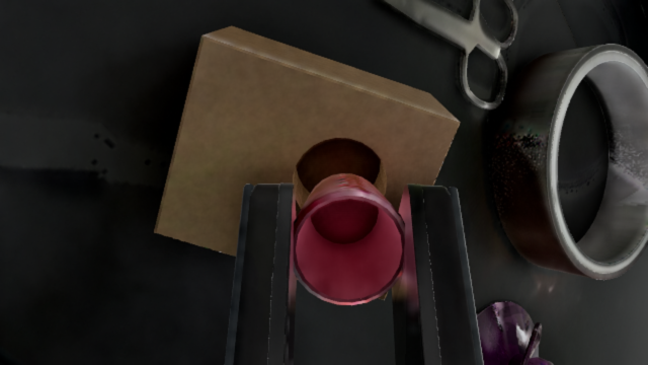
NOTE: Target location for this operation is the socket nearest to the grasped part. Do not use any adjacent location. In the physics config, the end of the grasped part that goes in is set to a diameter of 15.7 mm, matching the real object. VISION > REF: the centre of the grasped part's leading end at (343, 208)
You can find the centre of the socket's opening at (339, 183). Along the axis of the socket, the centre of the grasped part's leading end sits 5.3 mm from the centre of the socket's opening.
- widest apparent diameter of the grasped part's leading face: 76 px
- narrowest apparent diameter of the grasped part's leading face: 73 px
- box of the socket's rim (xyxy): [292, 137, 386, 227]
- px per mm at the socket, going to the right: 5.4
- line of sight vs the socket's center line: 20°
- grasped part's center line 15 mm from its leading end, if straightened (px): (347, 247)
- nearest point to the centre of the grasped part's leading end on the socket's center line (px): (340, 194)
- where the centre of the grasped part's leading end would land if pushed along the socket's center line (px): (343, 197)
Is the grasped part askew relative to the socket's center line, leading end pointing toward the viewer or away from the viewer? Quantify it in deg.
away, 6°
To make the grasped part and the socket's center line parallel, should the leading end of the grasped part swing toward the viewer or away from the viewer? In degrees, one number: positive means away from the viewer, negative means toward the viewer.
-6
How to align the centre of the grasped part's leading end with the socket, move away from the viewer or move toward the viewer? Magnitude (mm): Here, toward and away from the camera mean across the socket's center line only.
toward, 2.8 mm
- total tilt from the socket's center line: 6°
